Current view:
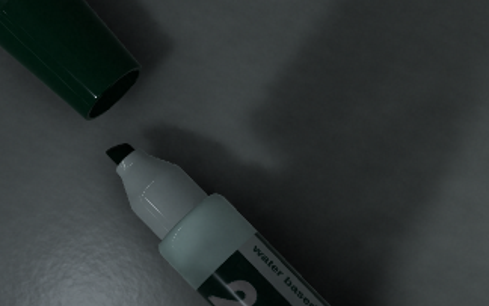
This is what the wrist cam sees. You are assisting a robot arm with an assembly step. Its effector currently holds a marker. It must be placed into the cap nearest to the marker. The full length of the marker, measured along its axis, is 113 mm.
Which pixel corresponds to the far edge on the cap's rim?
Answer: (119, 99)
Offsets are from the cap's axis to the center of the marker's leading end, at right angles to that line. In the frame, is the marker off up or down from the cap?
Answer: down
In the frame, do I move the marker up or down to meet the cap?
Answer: up
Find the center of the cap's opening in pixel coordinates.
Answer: (114, 93)
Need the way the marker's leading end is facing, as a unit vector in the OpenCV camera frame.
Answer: [-0.70, -0.72, -0.04]
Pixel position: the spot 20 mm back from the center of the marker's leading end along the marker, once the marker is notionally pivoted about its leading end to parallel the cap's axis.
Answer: (181, 215)
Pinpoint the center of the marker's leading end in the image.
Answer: (110, 145)
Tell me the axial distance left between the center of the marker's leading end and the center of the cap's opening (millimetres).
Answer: 6 mm
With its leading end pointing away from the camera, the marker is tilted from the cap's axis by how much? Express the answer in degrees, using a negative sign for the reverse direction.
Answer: 5
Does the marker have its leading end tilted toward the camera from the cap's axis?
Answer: no
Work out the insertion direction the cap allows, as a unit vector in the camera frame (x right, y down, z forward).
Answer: [-0.70, -0.71, -0.12]
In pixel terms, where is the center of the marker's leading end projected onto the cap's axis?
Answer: (137, 116)
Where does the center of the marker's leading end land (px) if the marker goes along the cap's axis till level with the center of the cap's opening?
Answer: (87, 123)
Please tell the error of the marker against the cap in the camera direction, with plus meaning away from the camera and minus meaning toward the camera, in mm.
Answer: +3 mm
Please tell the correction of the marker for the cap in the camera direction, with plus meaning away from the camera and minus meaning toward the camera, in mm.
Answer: -3 mm
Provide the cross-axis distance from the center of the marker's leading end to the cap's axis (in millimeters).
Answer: 8 mm
